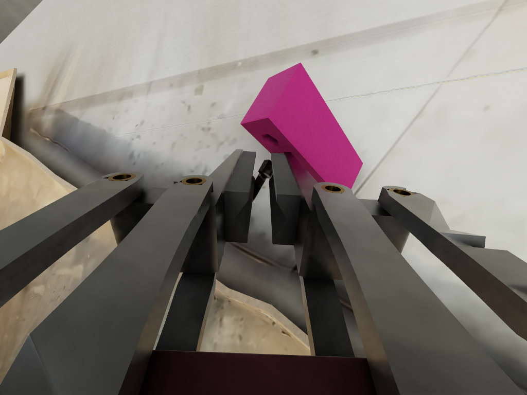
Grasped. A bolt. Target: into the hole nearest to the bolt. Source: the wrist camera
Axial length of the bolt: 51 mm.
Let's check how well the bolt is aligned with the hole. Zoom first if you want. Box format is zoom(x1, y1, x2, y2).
zoom(230, 120, 330, 220)
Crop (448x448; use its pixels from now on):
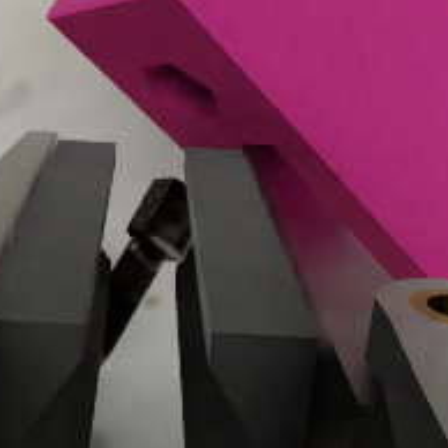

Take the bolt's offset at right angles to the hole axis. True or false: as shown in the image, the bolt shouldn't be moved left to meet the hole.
False
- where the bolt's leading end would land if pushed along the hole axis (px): (223, 122)
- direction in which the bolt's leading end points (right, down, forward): [0.46, -0.86, 0.23]
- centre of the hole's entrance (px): (182, 92)

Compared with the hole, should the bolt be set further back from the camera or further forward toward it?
Further forward
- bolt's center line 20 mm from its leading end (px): (114, 317)
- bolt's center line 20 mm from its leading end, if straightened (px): (112, 318)
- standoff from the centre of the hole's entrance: 12.2 mm
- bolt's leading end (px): (182, 194)

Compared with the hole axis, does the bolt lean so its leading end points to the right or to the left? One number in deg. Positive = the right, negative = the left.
0

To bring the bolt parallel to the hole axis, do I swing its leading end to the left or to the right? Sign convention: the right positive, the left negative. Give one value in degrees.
0
